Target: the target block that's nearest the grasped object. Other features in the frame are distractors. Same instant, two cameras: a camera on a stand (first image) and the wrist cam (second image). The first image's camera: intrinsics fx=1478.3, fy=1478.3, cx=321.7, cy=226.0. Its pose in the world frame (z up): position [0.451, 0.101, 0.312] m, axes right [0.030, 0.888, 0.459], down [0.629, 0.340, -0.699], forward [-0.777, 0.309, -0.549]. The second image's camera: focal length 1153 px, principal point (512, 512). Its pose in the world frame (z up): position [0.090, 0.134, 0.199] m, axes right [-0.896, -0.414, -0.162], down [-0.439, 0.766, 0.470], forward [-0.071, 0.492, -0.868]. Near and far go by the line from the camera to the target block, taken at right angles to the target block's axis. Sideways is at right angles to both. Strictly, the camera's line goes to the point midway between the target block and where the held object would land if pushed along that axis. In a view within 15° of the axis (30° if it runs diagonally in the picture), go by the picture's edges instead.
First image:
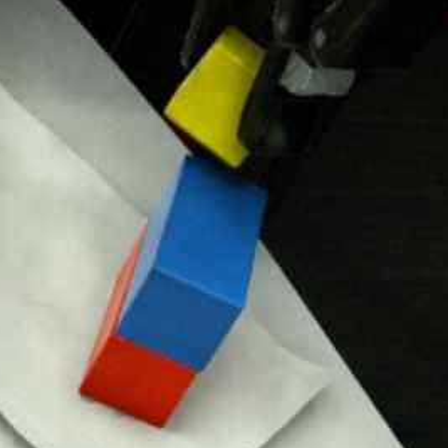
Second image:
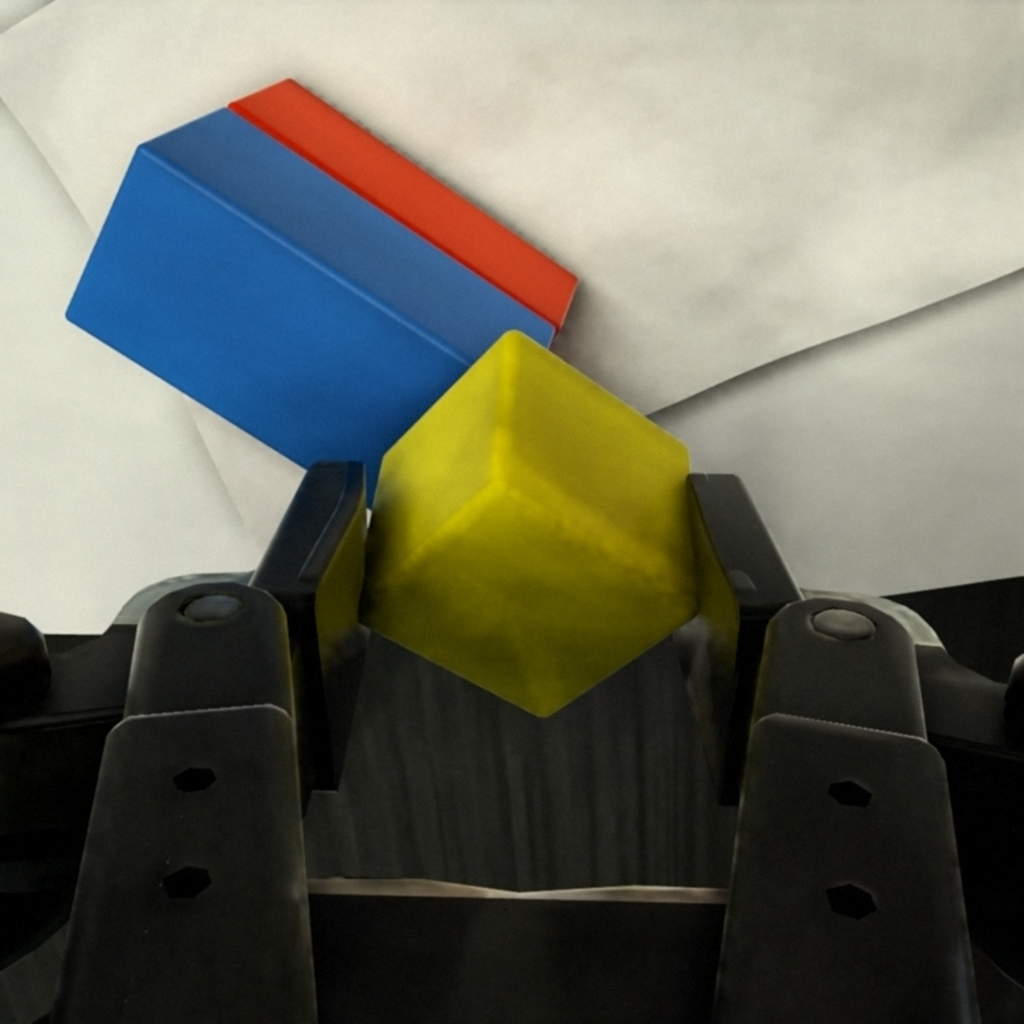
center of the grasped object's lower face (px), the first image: (205, 130)
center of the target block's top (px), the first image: (214, 226)
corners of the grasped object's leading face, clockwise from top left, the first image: (176, 90), (246, 144), (234, 171), (161, 114)
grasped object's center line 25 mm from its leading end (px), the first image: (254, 68)
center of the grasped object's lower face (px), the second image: (534, 449)
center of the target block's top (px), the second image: (290, 359)
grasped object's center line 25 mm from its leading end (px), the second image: (523, 599)
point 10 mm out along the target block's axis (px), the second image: (264, 387)
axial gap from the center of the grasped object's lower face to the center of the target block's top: 7.7 mm
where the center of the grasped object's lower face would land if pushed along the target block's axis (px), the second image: (543, 425)
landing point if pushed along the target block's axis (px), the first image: (194, 148)
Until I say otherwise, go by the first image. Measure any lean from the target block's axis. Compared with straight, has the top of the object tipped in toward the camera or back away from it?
It has tipped 15 degrees back away from the camera.
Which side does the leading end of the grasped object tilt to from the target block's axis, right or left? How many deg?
left, 9°
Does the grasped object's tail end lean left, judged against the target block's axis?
no
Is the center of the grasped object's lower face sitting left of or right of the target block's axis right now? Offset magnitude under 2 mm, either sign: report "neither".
left
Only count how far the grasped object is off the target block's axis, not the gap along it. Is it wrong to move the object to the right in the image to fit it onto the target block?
No
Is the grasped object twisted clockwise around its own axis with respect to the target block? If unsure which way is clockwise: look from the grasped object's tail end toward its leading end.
yes
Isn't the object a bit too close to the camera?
No
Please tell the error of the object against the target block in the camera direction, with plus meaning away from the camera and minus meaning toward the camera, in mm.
+30.4 mm
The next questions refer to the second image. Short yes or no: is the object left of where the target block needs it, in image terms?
No
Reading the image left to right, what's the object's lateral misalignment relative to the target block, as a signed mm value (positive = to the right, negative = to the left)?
+32.8 mm
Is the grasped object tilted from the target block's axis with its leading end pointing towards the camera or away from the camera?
towards
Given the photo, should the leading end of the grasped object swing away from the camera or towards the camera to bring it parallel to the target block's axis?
away
